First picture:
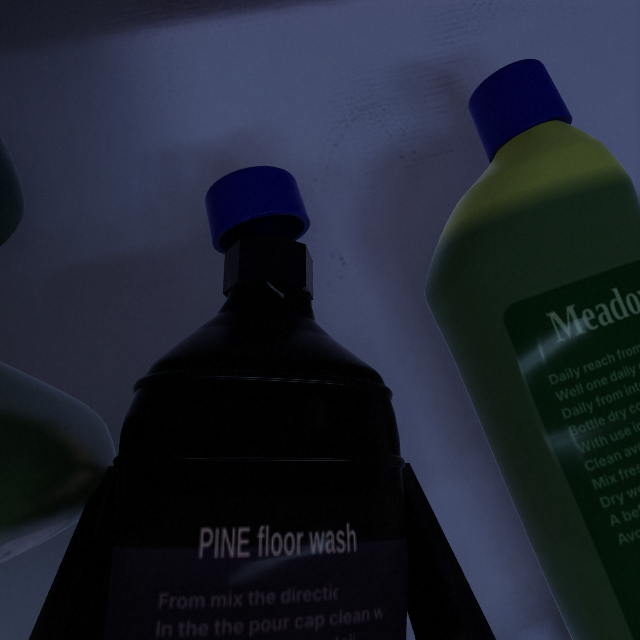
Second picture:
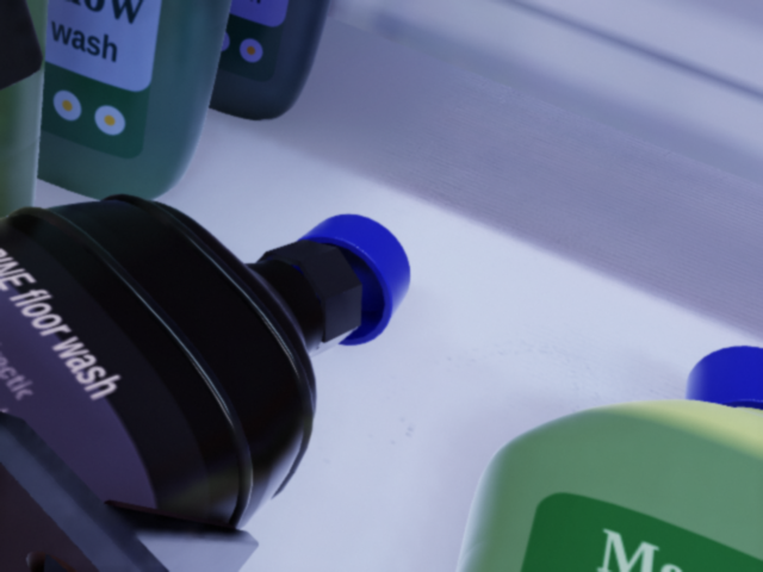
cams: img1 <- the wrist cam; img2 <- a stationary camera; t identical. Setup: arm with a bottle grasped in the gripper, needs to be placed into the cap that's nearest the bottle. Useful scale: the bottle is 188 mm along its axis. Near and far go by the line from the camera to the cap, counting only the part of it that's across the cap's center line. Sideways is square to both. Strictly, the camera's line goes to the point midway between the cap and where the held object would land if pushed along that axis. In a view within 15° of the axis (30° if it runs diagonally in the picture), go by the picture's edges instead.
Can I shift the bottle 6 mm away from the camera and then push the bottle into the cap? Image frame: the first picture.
No. Swing the bottle's rear end 15° right and 9° away from the camera, pivoting on its leading end. Then make that move, and slide it straight in.

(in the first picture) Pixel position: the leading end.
[269, 256]

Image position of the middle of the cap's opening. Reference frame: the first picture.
[262, 235]

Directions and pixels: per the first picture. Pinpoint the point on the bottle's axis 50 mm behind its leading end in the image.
[265, 417]

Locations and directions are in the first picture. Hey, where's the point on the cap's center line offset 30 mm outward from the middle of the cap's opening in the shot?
[285, 322]

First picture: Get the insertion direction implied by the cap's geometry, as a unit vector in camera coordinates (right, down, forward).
[-0.26, -0.94, 0.20]

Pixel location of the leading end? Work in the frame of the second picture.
[320, 292]

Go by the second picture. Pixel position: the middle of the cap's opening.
[333, 292]

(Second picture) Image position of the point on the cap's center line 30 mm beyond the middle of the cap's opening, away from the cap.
[276, 354]

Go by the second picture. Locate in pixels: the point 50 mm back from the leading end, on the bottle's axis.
[158, 358]

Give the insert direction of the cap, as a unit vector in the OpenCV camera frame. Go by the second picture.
[0.39, -0.47, 0.79]

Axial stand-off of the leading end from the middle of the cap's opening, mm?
10 mm

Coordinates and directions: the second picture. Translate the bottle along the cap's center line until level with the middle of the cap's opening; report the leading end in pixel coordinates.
[337, 274]

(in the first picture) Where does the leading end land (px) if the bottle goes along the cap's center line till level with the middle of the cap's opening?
[262, 228]
